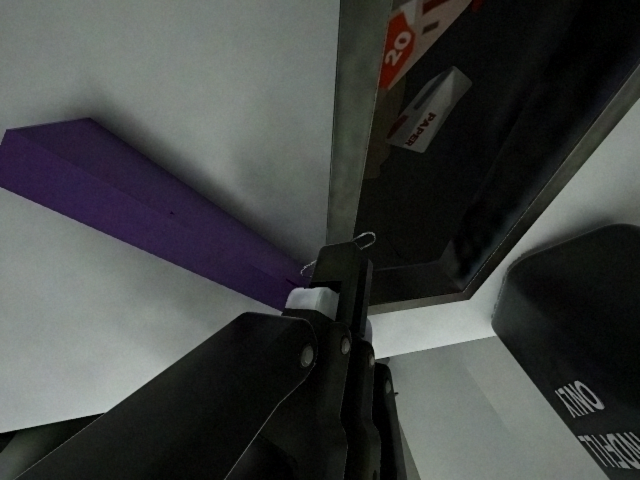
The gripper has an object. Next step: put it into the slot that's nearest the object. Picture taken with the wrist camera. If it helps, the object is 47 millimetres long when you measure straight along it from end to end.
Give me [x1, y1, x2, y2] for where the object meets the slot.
[260, 230, 360, 330]
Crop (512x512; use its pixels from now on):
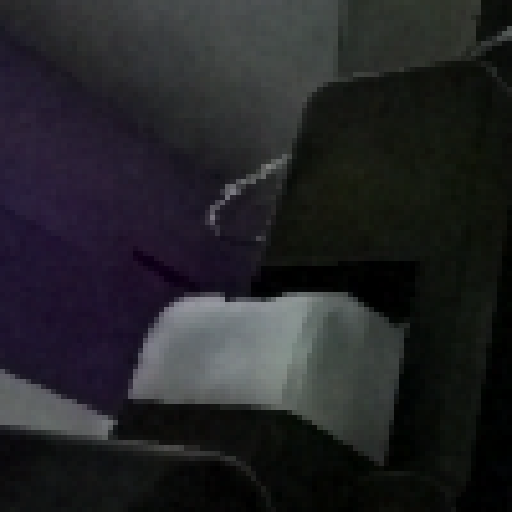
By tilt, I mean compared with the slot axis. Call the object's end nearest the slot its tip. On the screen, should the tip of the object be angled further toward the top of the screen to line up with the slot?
No
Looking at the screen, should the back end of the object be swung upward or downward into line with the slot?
upward
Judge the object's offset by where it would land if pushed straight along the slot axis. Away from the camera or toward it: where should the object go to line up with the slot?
Toward it
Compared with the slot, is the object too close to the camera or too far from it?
Too far
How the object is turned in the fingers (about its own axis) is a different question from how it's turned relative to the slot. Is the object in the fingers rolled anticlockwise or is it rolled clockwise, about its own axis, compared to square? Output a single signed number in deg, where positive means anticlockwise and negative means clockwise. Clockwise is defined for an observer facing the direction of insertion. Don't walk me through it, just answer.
-5
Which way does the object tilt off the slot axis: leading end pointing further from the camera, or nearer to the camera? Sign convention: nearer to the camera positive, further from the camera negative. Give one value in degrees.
+1
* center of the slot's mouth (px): (167, 273)
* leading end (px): (216, 235)
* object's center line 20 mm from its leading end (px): (365, 154)
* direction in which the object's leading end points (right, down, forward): [-0.83, 0.49, 0.28]
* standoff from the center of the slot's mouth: 6.4 mm
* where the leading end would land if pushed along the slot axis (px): (174, 264)
